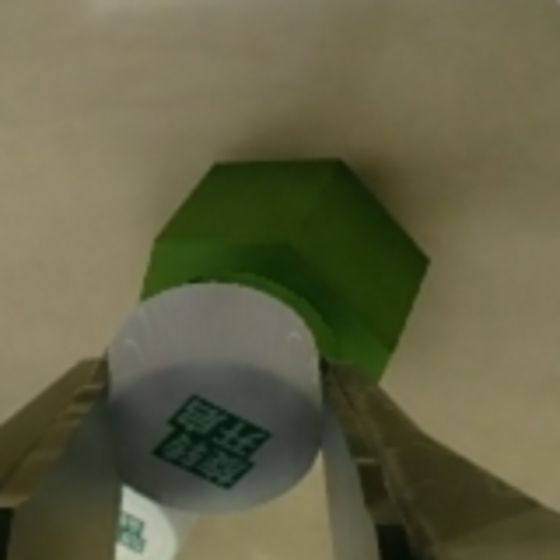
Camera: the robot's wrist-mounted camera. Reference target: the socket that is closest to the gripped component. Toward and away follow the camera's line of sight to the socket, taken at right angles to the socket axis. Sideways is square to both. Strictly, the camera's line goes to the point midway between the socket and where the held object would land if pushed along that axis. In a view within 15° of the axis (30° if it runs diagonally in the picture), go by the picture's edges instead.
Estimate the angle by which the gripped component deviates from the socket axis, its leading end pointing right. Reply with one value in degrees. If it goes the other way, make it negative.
-21
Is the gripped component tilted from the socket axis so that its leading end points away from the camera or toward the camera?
away
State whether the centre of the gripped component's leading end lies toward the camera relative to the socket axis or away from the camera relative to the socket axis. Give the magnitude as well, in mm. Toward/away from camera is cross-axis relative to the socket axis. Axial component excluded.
15 mm toward
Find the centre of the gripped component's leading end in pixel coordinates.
[212, 363]
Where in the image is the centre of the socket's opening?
[252, 347]
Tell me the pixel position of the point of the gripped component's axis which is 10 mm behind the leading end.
[211, 414]
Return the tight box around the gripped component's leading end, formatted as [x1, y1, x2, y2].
[107, 281, 316, 436]
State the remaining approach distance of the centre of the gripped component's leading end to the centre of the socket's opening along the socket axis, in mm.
21 mm
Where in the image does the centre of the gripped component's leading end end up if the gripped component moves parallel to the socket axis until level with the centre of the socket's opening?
[264, 277]
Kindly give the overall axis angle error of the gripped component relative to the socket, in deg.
23
